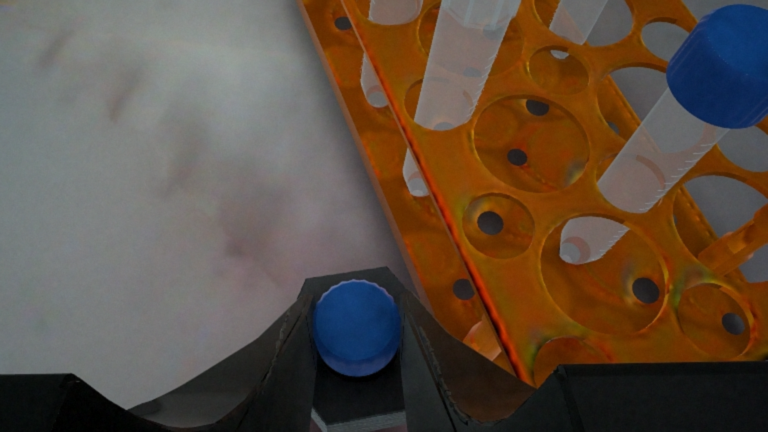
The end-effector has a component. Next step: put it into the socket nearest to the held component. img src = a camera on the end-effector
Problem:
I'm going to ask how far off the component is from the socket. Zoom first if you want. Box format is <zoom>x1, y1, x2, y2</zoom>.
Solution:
<zoom>290, 240, 470, 420</zoom>
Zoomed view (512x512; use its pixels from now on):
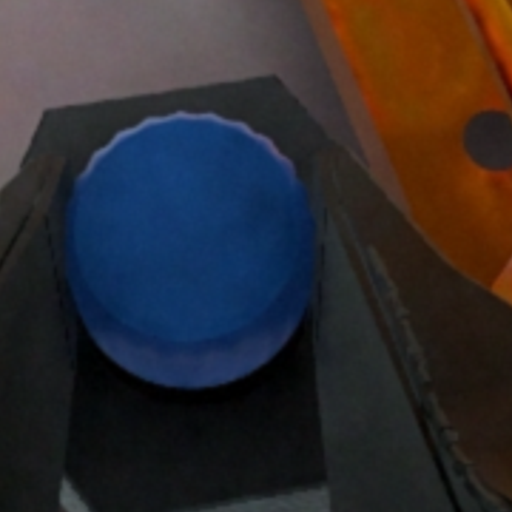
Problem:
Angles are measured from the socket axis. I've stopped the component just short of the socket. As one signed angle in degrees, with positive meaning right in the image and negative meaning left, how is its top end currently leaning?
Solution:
-3°
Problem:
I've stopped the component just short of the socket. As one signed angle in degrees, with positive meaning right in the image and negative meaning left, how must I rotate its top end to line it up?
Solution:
3°
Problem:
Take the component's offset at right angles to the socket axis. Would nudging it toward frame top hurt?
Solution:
No
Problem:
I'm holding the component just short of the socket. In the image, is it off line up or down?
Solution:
down
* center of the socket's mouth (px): [194, 285]
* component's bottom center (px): [192, 265]
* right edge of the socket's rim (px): [312, 287]
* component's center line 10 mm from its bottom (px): [188, 235]
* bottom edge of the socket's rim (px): [192, 405]
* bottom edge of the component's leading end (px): [190, 388]
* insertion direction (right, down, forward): [-0.06, 0.45, 0.89]
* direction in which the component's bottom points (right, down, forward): [-0.01, 0.43, 0.90]
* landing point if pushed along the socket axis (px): [189, 293]
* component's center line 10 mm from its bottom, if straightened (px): [195, 232]
